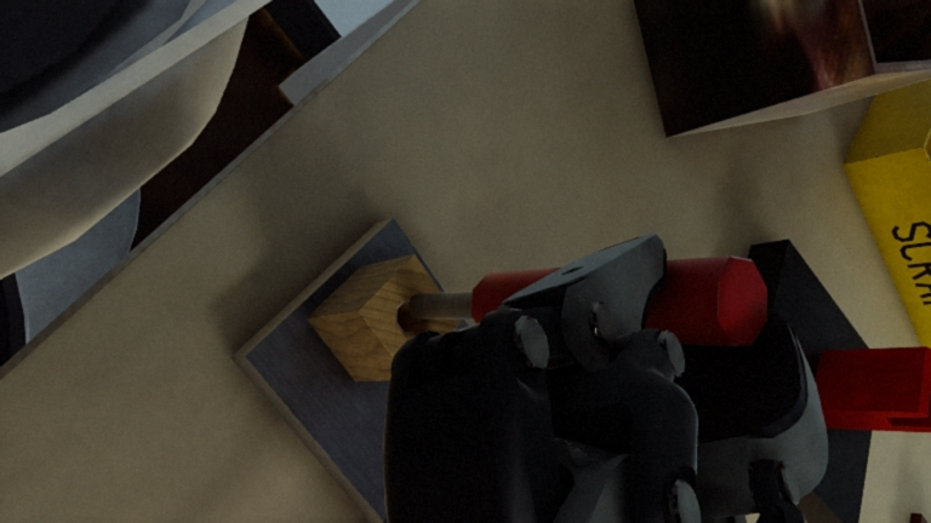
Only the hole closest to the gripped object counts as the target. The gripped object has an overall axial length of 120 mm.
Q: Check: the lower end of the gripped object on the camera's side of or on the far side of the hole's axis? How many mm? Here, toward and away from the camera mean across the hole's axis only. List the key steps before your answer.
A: Leading end at [418, 306], hole at [412, 316]
Gap along the axis ≈ 1.0 mm
Pushed straight in, it lands at [416, 306]
Its miss has a component of 5.2 px away from the camera
Scale that way ≈ 2.42 px/mm
Offset = 5.2 / 2.42 = 2.1 mm
=> far side, 2.1 mm
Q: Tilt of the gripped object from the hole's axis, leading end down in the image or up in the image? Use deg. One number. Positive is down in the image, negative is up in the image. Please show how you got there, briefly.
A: Leading end at [418, 306]
50 mm back along its center line: [517, 304]
If it were straight, that would be at [524, 291]
The difference has a component of 12.6 px down in the image
At about 3.58 px/mm, that's 12.6 / 3.58 = 3.5 mm
Its tail end leans asin(3.5 / 50) = 4° that way, so its leading end points up in the image
=> -4
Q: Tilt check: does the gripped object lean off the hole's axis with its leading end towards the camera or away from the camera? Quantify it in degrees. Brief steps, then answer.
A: Leading end at [418, 306]
50 mm back along its center line: [517, 304]
If it were straight, that would be at [524, 291]
The difference has a component of 8.5 px towards the camera
At about 2.54 px/mm, that's 8.5 / 2.54 = 3.3 mm
Its tail end leans asin(3.3 / 50) = 4° that way, so its leading end points away from the camera
=> away, 4 degrees
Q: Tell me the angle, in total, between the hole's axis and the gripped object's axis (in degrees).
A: 6 degrees
